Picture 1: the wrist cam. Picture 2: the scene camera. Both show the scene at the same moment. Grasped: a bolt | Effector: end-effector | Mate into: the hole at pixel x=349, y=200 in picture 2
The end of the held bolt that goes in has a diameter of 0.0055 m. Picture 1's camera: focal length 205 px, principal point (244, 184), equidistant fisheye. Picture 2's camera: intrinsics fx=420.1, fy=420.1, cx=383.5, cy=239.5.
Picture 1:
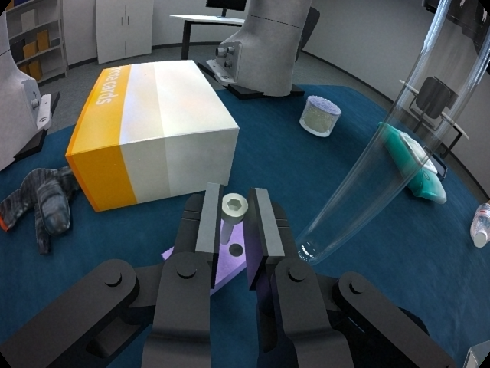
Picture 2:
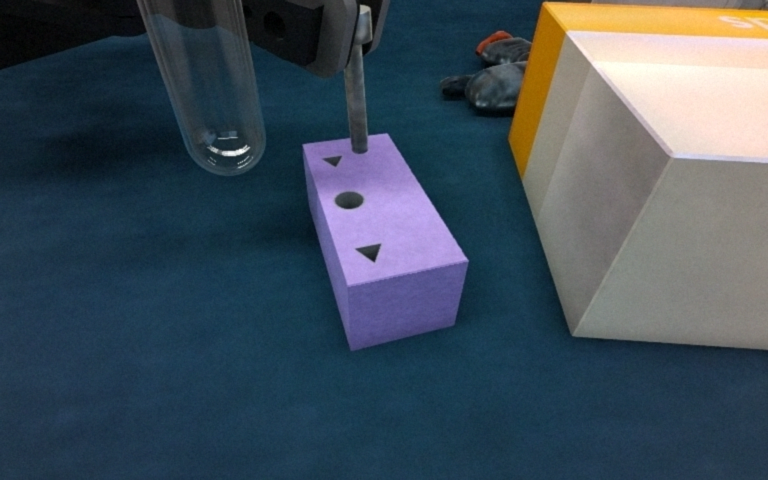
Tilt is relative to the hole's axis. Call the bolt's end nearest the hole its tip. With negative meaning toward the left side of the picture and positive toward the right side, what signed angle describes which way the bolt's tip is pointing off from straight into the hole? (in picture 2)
+3°
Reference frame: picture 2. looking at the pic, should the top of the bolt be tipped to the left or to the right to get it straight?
right
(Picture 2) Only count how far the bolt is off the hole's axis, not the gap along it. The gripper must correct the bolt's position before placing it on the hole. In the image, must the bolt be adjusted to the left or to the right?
To the left
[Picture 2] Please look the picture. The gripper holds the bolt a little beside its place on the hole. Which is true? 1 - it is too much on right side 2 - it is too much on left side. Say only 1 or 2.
1
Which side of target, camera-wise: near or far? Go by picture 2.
Far.
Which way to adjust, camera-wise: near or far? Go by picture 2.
Near.
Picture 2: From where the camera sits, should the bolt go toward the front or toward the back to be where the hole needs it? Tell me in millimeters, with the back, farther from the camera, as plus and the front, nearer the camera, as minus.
-8 mm
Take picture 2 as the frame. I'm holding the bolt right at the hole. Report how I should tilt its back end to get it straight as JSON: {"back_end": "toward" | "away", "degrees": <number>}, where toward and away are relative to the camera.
{"back_end": "toward", "degrees": 2}
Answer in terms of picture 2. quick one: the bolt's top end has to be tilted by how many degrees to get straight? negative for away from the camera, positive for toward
+2°
